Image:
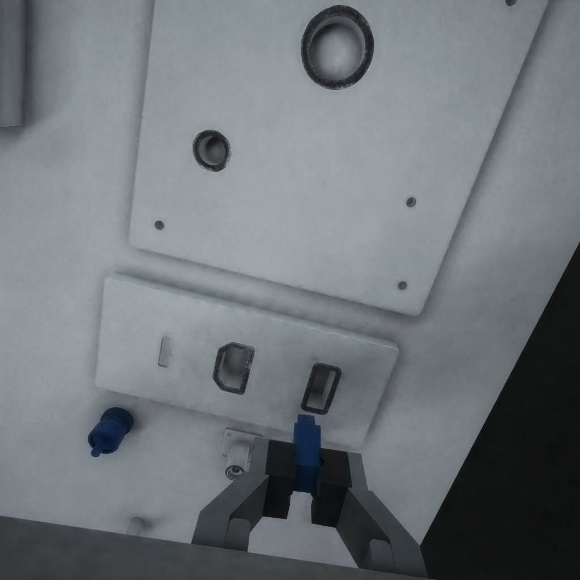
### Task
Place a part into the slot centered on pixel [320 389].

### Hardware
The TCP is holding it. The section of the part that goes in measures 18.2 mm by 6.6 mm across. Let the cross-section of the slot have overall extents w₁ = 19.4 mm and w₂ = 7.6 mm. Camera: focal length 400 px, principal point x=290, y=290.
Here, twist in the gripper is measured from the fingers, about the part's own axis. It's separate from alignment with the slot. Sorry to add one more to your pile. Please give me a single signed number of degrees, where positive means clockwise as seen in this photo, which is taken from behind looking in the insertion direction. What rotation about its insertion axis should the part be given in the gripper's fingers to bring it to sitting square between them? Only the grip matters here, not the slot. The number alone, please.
2
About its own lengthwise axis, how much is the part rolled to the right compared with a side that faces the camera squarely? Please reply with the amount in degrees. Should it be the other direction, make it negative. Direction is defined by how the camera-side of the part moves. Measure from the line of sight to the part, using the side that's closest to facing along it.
10
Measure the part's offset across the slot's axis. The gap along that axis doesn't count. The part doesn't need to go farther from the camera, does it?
No, it doesn't.
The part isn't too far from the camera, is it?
Yes, it is.
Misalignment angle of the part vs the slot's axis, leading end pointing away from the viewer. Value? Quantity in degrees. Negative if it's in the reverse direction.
11
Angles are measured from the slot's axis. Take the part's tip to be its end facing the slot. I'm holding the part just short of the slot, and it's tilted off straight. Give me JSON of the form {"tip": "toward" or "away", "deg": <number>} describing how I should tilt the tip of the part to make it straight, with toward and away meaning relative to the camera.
{"tip": "toward", "deg": 11}
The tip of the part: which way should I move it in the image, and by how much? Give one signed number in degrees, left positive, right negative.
-2°
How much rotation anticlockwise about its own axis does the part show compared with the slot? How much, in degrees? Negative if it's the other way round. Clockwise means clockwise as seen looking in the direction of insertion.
7
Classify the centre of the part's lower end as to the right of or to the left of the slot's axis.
Left
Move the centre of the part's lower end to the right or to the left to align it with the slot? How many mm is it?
7.4 mm right
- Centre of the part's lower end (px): x=303, y=435
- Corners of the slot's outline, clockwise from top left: x=318, y=367, x=336, y=372, x=323, y=410, x=306, y=406
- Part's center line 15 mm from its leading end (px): x=304, y=458
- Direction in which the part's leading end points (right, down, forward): [0.01, -0.18, 0.98]
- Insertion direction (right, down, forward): [0.04, -0.35, 0.93]
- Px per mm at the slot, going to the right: 2.5
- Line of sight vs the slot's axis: 35 degrees
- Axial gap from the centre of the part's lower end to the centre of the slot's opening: 12.0 mm
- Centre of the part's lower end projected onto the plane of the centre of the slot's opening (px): x=303, y=416
